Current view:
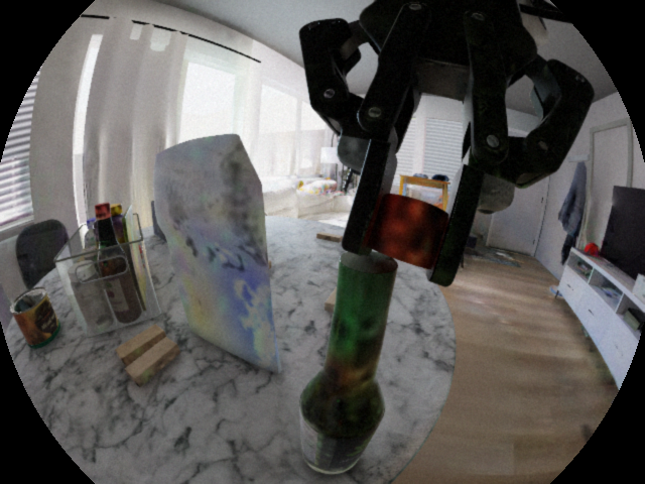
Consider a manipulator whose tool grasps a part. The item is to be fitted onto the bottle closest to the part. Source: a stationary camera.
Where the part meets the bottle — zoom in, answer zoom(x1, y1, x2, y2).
zoom(330, 140, 510, 320)
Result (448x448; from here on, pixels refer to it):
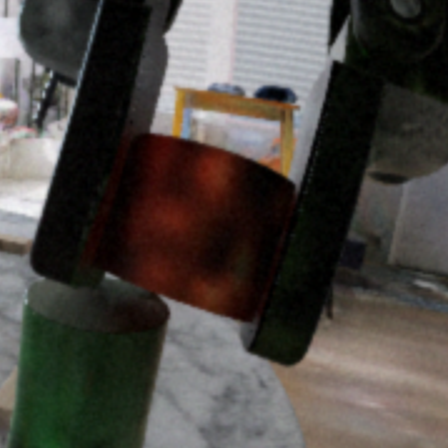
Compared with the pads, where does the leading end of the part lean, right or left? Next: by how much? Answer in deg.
0°
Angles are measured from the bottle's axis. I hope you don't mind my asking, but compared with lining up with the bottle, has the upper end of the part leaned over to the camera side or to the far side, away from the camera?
Far side
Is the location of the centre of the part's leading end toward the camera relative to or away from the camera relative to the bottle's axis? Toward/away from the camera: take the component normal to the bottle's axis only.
Toward
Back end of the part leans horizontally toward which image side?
Right
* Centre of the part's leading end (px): [176, 292]
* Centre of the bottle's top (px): [97, 300]
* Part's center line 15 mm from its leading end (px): [210, 186]
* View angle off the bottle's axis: 68°
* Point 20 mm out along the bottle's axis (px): [113, 160]
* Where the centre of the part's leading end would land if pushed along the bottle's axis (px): [171, 318]
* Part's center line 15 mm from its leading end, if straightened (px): [193, 182]
